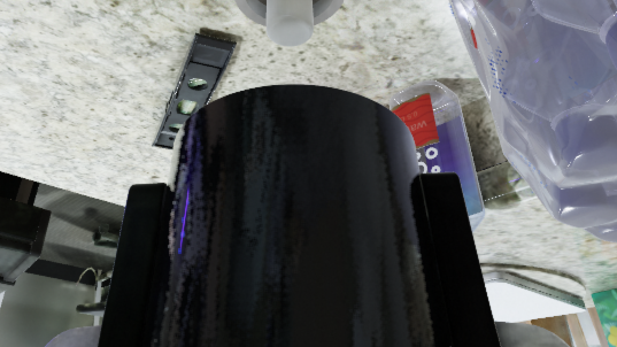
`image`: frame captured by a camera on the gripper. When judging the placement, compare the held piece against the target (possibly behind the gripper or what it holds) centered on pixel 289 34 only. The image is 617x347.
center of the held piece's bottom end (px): (292, 160)
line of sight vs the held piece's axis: 58°
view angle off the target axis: 50°
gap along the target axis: 33.2 mm
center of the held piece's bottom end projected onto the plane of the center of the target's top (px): (291, 42)
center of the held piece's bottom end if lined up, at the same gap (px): (291, 153)
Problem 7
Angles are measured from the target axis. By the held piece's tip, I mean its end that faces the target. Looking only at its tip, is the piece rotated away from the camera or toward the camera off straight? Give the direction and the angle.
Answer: Away from the camera, 6°
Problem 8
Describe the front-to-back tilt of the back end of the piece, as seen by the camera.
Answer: Leaning toward the camera
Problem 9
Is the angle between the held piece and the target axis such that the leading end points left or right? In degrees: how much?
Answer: 0°
